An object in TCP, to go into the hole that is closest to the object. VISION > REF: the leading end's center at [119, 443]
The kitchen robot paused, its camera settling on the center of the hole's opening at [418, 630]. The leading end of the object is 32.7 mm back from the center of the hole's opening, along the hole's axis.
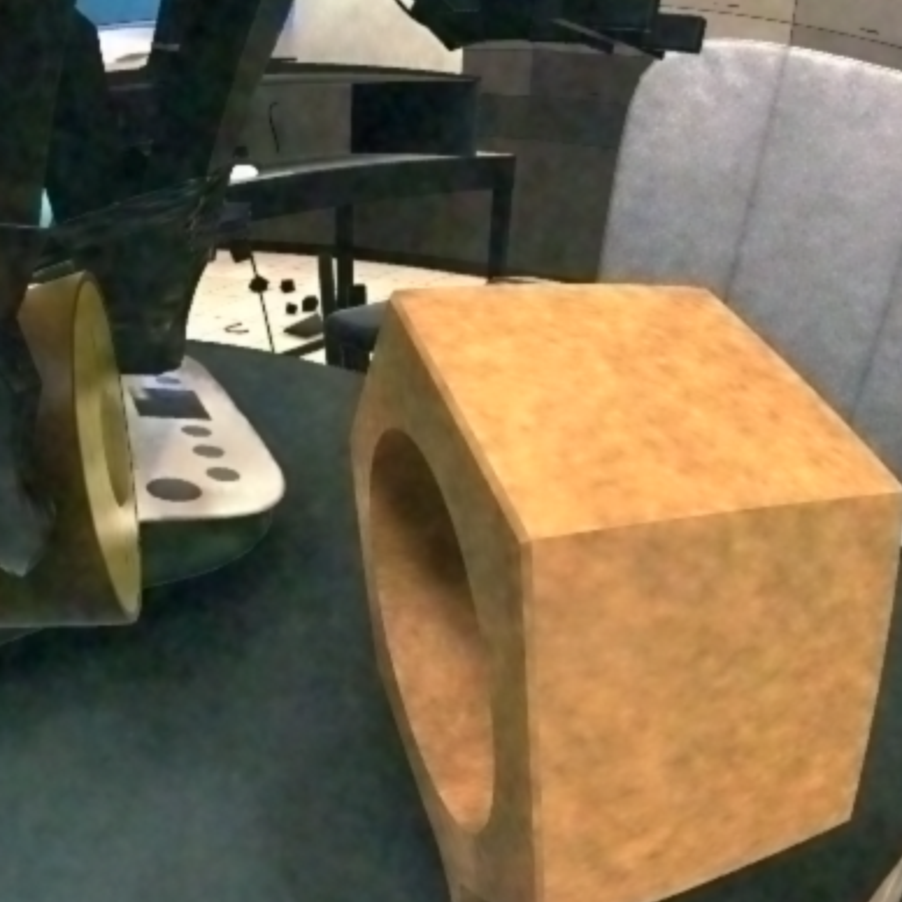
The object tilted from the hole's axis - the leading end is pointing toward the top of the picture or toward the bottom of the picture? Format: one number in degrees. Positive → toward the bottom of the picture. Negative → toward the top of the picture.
1
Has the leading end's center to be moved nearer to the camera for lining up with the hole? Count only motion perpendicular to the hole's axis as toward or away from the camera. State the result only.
Yes
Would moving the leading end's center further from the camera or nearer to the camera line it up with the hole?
Nearer
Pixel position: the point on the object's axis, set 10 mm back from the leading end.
[44, 460]
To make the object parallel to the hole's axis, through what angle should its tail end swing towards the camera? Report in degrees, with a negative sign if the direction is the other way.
-1
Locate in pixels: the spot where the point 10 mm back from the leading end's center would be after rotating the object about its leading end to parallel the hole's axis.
[44, 461]
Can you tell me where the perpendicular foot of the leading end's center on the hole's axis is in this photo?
[154, 687]
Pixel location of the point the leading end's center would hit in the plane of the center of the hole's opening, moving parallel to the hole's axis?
[370, 400]
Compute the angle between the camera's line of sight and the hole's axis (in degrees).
78°
